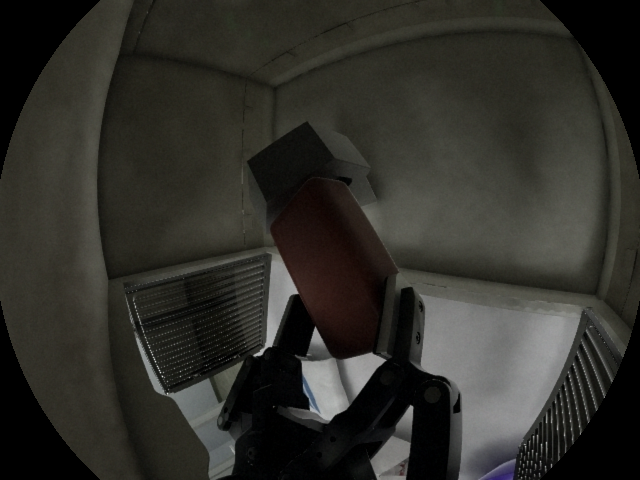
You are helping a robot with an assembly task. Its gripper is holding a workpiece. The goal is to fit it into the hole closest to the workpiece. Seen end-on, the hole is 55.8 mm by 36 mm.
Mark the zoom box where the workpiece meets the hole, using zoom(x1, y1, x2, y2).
zoom(190, 90, 480, 380)
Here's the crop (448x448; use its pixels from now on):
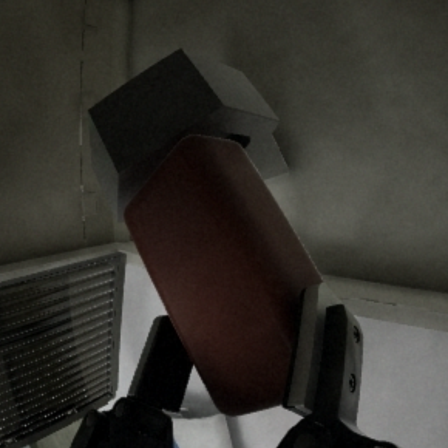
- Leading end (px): (174, 172)
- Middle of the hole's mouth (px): (197, 172)
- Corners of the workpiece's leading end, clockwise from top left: (183, 130), (231, 138), (168, 203), (121, 206)
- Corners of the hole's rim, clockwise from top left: (211, 130), (256, 137), (187, 202), (139, 208)
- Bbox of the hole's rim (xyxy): [139, 130, 256, 208]
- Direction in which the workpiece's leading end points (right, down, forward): [-0.45, -0.85, 0.28]
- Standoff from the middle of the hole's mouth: 2.8 mm
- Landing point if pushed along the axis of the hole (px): (171, 167)
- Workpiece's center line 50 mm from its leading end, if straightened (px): (234, 276)
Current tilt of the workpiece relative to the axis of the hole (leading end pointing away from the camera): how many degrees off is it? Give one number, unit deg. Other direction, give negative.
2.8
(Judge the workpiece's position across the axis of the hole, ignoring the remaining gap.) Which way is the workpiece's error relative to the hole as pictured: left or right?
Left
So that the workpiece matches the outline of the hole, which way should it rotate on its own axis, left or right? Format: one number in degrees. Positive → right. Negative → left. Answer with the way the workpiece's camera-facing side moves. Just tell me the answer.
1.1
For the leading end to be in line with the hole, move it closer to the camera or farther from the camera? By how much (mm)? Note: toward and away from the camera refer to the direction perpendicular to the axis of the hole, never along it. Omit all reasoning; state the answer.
Farther, 19.4 mm
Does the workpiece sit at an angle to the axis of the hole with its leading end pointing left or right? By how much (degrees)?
Right, 1.2 degrees
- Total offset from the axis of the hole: 21.3 mm
